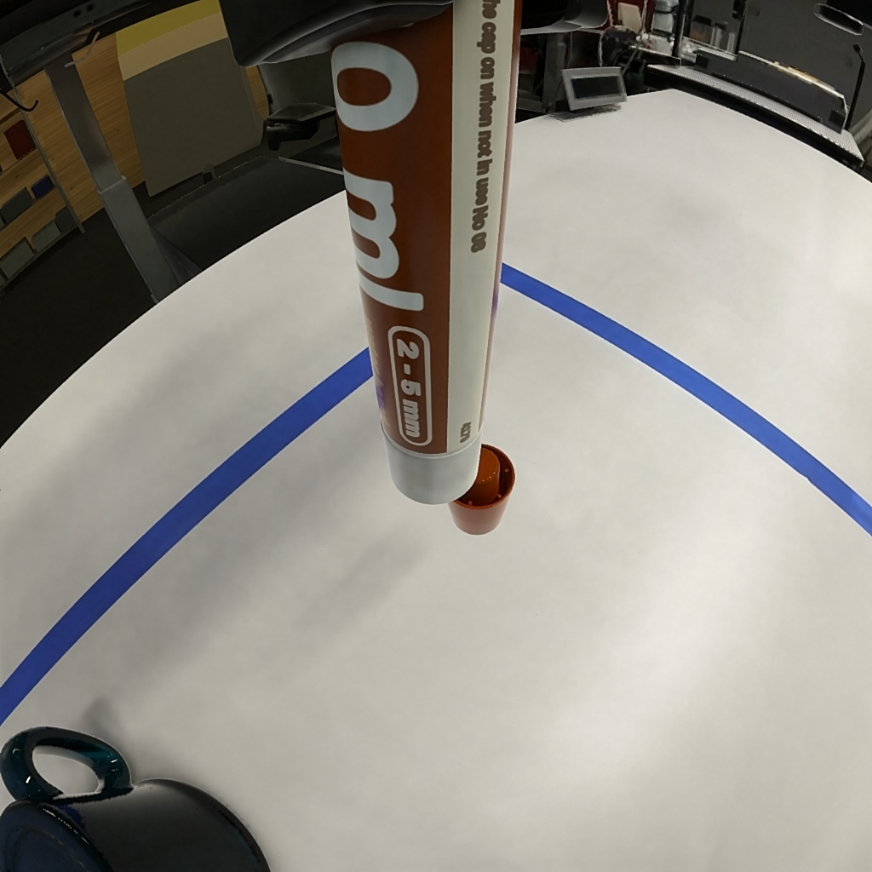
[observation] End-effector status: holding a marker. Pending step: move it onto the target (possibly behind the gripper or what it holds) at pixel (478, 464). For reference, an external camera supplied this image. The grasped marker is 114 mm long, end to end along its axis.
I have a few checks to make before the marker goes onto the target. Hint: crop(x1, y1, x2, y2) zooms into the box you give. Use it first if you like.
crop(330, 370, 590, 630)
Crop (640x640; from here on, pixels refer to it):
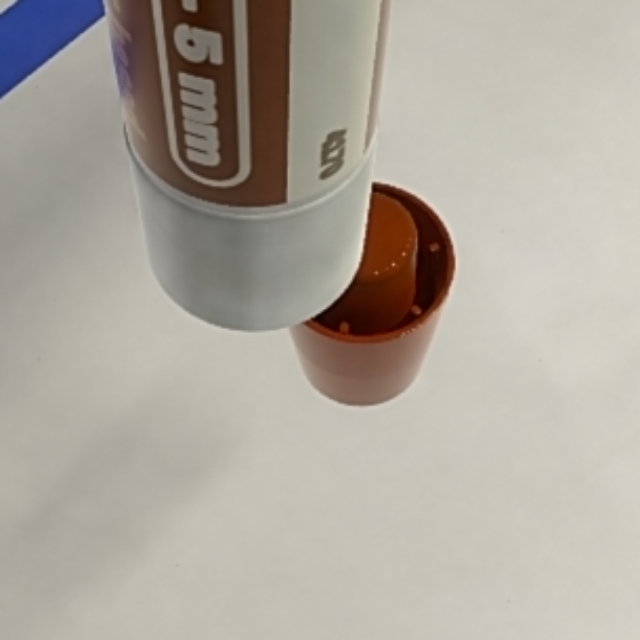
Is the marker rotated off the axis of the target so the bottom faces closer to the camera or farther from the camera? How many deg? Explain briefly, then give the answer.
If it were straight, the marker would be seen about 29° from end-on
It's seen about 32° from end-on
Its back end leans 32 - 29 = 3° farther from the camera, so its bottom points closer to the camera
Final answer: closer, 3 degrees
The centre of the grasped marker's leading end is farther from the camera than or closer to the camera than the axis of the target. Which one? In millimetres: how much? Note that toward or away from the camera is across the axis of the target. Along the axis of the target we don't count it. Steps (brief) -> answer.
Bottom at [254, 237], target at [364, 232]
Gap along the axis ≈ 13.0 mm
Pushed straight on, it lands at [265, 306]
Its miss has a component of 67.6 px closer to the camera
Scale that way ≈ 9.53 px/mm
Offset = 67.6 / 9.53 = 7.1 mm
Final answer: closer, 7.1 mm
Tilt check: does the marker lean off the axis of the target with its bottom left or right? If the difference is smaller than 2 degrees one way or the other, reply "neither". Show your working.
Bottom at [254, 237]
20 mm back along its center line: [250, 75]
If it were straight, that would be at [230, 87]
The difference has a component of 20.2 px right
At about 15.32 px/mm, that's 20.2 / 15.32 = 1.3 mm
Its back end leans asin(1.3 / 20) = 4° that way, so its bottom points left
Final answer: left
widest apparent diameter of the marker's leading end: 217 px
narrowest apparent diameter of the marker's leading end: 183 px
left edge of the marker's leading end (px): [145, 239]
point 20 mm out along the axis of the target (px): [367, 107]
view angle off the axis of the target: 29 degrees
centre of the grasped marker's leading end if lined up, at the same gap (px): [366, 156]
